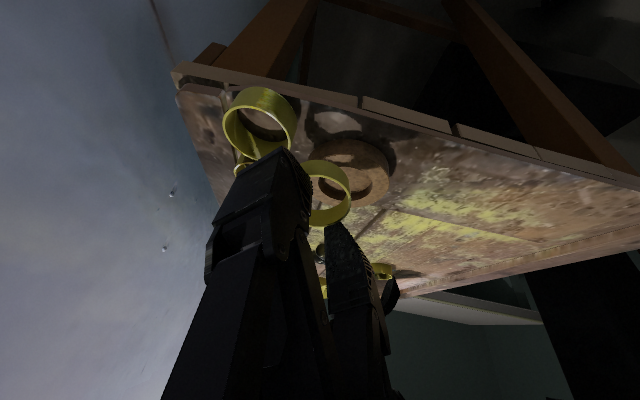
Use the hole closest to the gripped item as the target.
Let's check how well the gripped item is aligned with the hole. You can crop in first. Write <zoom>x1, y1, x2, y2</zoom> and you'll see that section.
<zoom>200, 40, 420, 260</zoom>
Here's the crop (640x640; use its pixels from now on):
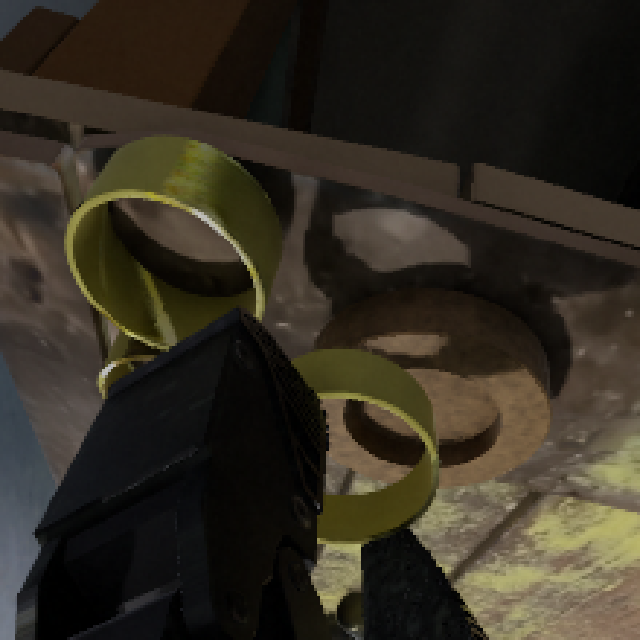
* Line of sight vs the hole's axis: 52.3°
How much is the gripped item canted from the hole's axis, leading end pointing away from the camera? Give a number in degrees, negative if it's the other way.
17.1
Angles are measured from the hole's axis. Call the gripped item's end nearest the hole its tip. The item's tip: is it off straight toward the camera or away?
Away, by 17.1°.
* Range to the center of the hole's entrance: 19.8 cm
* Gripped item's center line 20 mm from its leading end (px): [339, 476]
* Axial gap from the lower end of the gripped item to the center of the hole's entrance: 22.5 mm
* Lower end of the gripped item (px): [344, 430]
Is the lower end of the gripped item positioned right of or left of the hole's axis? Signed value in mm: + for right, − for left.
-22.9
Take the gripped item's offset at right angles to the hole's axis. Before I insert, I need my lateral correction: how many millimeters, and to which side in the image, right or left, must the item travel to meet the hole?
22.9 mm, right
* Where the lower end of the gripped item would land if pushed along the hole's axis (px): [354, 370]
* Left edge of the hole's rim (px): [342, 414]
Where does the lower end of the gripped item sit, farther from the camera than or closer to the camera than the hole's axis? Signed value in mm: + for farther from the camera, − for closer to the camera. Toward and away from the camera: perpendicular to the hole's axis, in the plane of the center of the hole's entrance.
-22.1
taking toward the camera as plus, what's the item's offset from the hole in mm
+22.1 mm
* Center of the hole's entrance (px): [421, 424]
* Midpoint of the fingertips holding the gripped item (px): [341, 433]
